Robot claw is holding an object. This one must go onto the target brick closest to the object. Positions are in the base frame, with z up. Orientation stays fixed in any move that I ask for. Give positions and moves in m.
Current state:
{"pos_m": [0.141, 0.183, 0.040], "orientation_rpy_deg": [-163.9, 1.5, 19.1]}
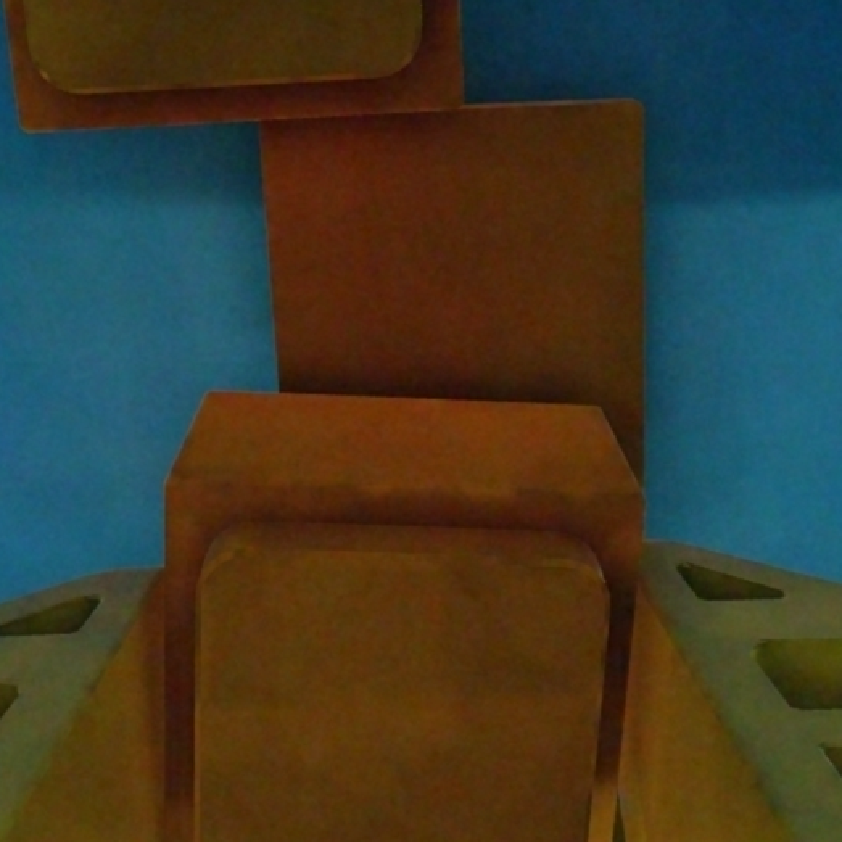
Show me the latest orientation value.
[-163.9, 1.5, 19.1]
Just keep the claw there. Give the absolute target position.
[0.141, 0.183, 0.040]
